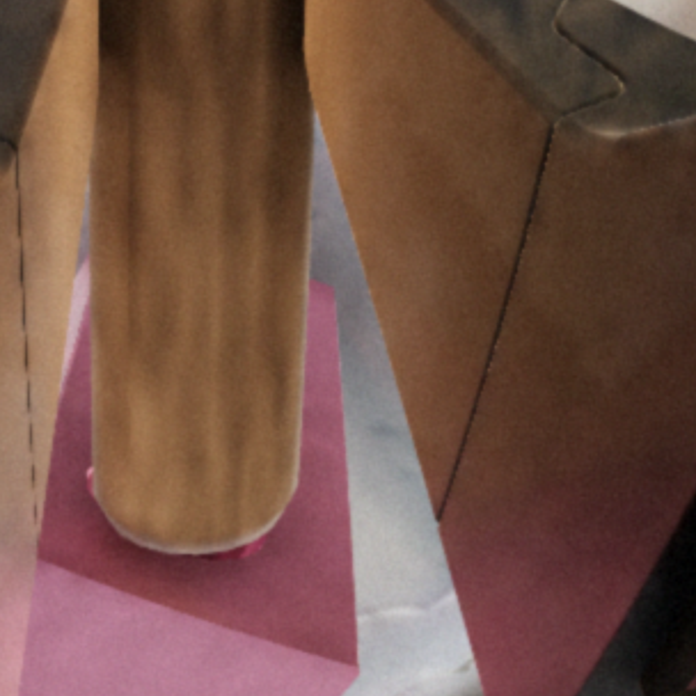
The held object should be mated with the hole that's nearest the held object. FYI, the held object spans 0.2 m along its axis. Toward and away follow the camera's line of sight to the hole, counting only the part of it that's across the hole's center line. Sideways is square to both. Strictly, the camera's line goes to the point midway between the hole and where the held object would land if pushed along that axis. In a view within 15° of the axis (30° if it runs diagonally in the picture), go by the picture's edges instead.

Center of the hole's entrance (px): (178, 506)
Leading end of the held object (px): (194, 517)
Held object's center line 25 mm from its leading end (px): (197, 344)
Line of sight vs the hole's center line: 53°
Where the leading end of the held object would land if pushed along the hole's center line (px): (176, 544)
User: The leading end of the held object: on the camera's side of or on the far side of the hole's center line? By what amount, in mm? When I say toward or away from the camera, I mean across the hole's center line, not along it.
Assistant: 6.6 mm to the camera's side
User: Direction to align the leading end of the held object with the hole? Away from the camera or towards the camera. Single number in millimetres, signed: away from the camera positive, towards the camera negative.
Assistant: 6.6
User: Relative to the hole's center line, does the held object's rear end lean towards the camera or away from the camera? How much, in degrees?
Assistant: 13° towards
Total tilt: 25°
